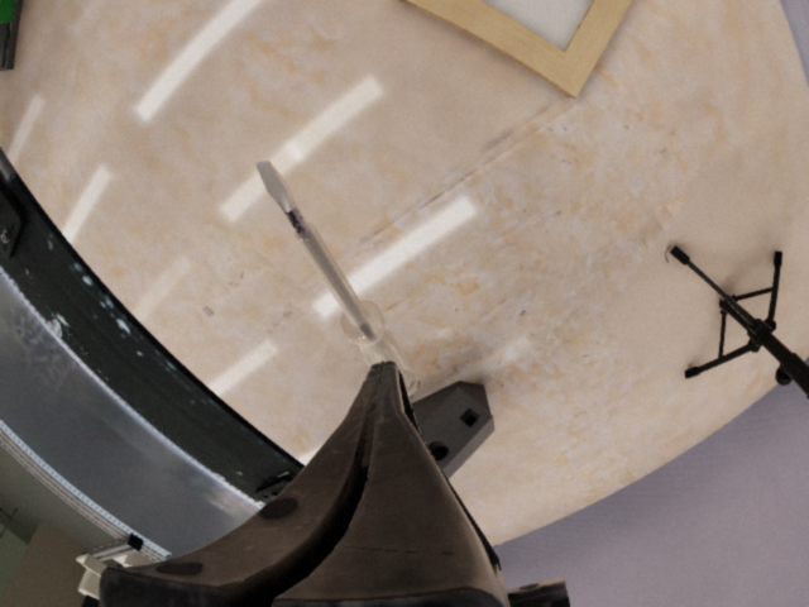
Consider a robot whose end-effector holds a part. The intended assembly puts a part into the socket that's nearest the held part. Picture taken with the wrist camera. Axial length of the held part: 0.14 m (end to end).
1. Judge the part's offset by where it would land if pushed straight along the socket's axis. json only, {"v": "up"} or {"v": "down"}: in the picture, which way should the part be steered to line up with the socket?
{"v": "down"}
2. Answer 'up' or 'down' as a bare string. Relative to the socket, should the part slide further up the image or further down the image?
down
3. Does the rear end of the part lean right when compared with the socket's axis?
Yes
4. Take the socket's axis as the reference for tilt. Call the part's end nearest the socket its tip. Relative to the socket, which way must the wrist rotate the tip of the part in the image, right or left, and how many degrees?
Right, 2 degrees
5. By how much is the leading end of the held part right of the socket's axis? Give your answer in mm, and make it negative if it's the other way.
+4.8
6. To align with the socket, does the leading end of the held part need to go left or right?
Left
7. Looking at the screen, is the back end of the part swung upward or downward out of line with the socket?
downward
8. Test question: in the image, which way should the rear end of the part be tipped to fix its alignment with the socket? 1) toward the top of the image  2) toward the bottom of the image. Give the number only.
1
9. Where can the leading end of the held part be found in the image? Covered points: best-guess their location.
(405, 387)
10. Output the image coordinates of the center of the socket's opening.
(437, 450)
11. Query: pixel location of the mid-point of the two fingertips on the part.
(381, 356)
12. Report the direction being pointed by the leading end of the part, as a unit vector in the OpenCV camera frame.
[0.19, 0.47, 0.86]
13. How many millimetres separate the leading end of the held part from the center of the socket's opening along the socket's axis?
Hard to tell from this far: roughly 104 to 136 mm. A closer look would settle it.
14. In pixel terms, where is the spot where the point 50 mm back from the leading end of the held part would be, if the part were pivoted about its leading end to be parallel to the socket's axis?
(374, 337)
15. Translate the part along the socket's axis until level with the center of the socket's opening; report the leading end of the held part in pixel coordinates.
(443, 446)
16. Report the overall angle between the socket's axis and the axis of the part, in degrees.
6°
